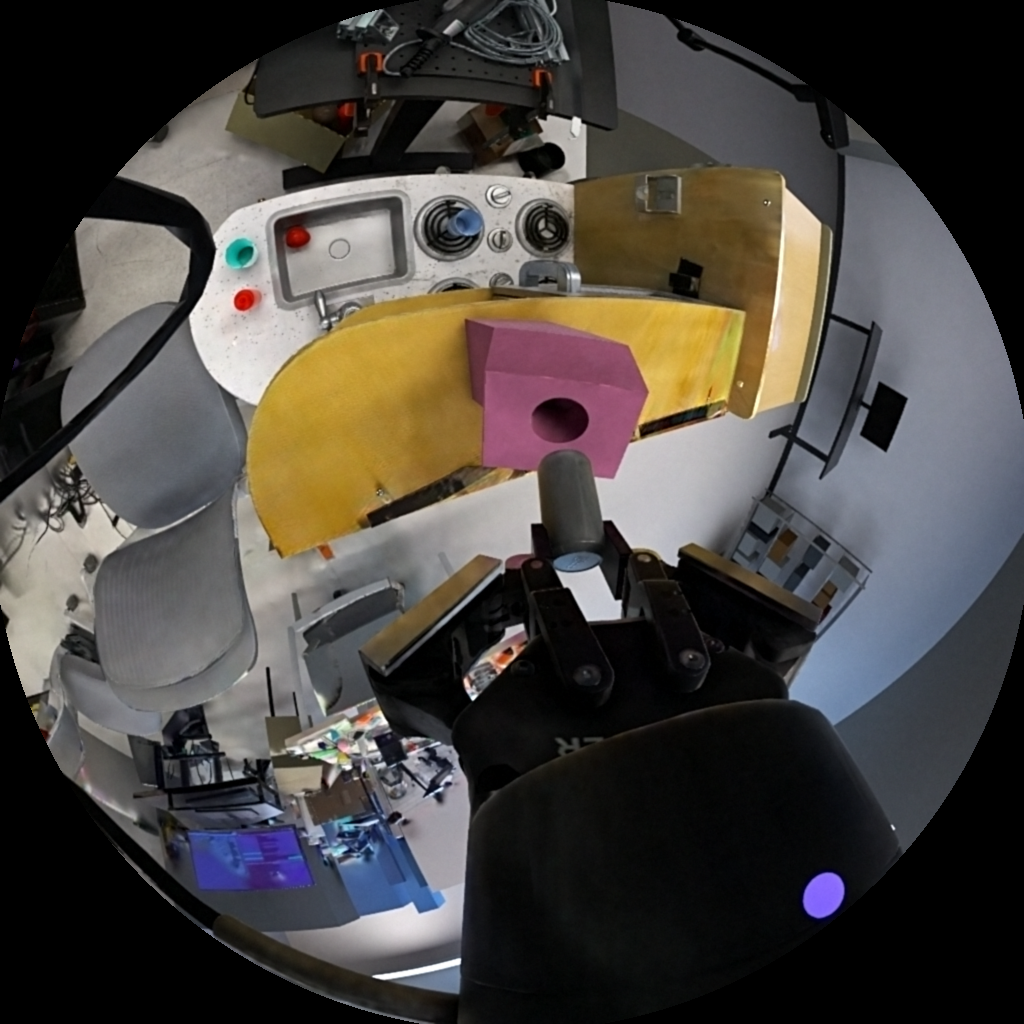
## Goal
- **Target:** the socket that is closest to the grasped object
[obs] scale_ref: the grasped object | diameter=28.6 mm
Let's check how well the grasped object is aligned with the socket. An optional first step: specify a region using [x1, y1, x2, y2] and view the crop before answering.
[370, 350, 640, 620]
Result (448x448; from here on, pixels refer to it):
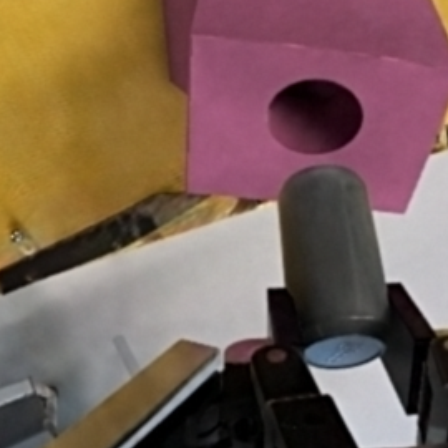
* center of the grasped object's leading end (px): (321, 192)
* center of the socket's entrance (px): (314, 118)
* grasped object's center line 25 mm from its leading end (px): (331, 259)
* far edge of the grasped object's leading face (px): (323, 218)
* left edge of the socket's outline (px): (266, 122)
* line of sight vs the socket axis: 39°
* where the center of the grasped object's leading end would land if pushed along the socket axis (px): (318, 136)
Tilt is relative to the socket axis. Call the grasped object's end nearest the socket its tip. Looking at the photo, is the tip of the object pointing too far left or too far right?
It's pointing too far left.
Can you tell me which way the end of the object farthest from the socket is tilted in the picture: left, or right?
Right
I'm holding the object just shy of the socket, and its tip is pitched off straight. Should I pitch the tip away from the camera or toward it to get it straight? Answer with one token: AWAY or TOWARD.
AWAY
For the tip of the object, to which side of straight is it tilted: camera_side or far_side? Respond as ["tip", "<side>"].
["tip", "camera_side"]
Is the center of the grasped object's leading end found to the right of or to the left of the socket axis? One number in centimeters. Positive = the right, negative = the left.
+0.1
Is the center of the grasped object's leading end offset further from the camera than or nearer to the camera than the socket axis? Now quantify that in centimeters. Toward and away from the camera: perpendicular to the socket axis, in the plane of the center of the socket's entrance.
further, 0.8 cm
